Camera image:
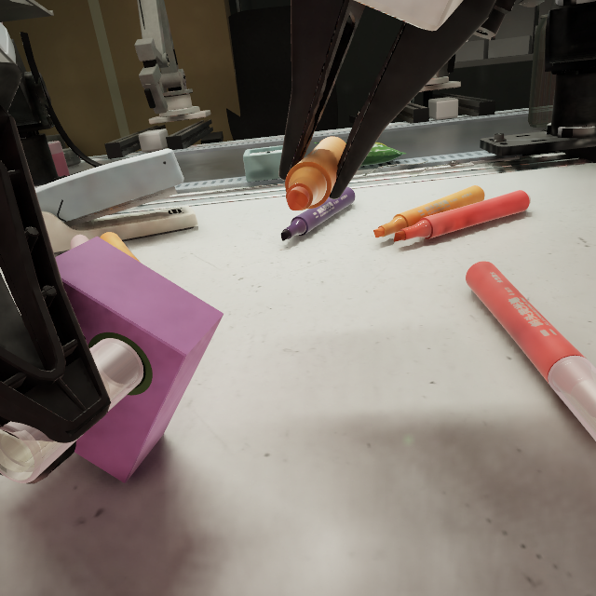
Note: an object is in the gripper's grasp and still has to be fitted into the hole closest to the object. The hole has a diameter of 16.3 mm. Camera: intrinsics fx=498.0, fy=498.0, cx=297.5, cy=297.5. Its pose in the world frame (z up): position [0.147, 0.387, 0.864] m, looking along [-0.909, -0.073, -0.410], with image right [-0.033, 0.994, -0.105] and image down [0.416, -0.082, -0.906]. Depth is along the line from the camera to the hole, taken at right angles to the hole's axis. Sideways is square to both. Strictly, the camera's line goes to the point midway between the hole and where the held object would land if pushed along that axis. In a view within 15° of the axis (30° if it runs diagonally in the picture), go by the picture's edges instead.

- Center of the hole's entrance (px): x=119, y=364
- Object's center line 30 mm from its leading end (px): x=32, y=433
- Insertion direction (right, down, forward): [0.28, -0.42, 0.86]
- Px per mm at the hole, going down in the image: 3.7
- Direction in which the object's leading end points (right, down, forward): [0.29, -0.38, 0.87]
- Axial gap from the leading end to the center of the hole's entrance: 4 mm
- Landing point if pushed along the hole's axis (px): x=126, y=356
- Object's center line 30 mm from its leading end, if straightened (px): x=36, y=438

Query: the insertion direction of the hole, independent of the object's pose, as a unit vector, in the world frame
[-0.97, 0.25, 0.00]

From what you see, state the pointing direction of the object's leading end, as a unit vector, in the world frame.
[-0.96, 0.26, -0.04]

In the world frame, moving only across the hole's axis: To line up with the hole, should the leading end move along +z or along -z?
-z

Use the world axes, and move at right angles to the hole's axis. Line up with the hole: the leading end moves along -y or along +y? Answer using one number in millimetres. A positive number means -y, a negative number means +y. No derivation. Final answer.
3

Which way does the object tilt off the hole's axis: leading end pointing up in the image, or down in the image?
Down

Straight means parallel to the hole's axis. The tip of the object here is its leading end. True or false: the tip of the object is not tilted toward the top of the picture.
True

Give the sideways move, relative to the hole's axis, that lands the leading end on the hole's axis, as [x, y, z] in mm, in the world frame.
[-0.8, -3.0, -2.8]

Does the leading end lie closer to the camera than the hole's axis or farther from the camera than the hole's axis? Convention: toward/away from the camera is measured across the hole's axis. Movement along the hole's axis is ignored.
Closer
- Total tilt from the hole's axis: 3°
